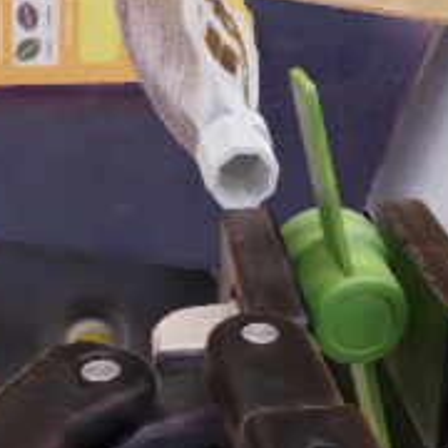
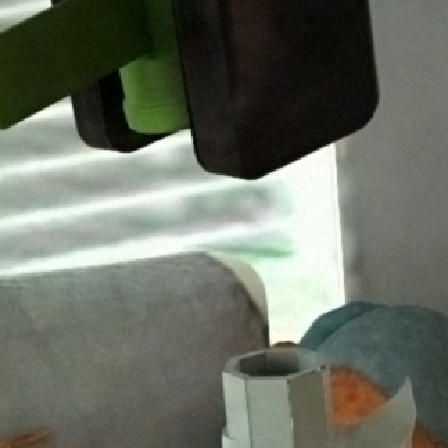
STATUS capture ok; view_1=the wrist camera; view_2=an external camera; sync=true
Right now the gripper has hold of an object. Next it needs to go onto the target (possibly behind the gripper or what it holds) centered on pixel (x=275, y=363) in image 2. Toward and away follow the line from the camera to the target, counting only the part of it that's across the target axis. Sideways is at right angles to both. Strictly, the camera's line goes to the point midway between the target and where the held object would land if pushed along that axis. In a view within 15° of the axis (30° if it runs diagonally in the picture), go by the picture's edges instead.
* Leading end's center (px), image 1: (321, 263)
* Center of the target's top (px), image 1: (243, 178)
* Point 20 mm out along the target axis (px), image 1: (268, 239)
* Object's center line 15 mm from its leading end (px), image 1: (351, 307)
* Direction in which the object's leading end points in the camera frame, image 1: [-0.09, -0.46, 0.88]
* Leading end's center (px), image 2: (206, 107)
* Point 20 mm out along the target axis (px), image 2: (261, 202)
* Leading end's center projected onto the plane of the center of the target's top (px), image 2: (229, 360)
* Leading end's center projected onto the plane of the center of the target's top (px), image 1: (274, 163)
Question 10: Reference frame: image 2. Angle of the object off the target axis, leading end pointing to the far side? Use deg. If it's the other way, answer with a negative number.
6
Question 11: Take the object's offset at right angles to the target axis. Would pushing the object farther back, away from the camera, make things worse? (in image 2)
Yes
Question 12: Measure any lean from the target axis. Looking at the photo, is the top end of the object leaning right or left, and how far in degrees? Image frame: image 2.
Left, 7°
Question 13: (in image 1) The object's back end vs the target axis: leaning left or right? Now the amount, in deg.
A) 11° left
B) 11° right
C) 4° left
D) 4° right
D
